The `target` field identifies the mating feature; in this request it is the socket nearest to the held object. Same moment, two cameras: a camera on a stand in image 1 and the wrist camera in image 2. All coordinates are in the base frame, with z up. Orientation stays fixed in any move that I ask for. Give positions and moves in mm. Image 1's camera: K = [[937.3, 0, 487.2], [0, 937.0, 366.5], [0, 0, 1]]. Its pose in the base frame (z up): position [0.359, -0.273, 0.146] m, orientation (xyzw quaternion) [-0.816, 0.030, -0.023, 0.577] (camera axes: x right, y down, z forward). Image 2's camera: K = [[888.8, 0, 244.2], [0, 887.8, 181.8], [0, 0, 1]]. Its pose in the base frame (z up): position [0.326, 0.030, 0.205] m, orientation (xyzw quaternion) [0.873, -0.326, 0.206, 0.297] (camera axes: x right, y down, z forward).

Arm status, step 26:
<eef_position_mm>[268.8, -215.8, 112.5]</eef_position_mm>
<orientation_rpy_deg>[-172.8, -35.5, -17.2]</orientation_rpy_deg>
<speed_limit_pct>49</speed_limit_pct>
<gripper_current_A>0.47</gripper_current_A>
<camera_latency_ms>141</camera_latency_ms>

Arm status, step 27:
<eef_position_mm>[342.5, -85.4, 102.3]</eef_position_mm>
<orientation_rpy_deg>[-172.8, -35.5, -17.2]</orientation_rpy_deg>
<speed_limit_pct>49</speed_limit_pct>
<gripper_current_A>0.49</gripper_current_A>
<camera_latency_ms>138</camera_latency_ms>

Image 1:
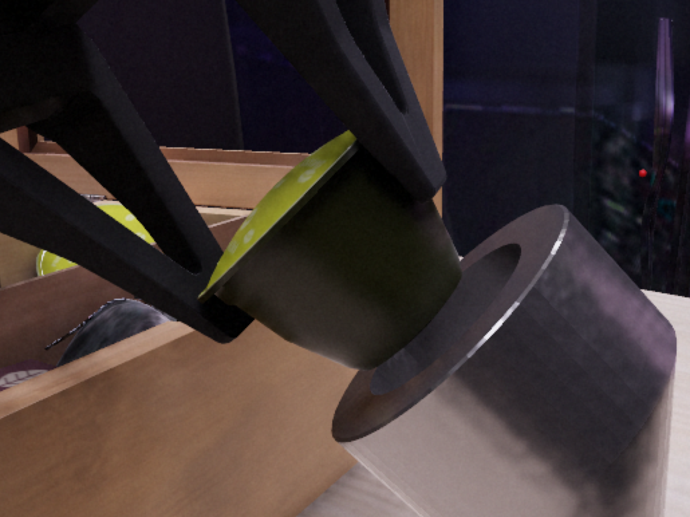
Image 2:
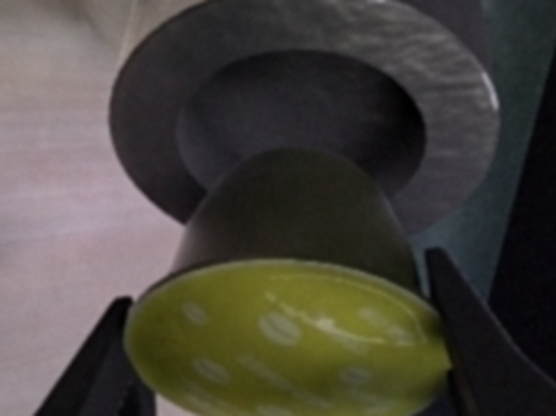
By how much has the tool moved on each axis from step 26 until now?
[73.7, 130.4, -10.2]
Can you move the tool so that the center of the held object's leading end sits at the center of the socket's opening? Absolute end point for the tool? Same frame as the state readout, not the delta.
[348.7, -77.6, 101.1]
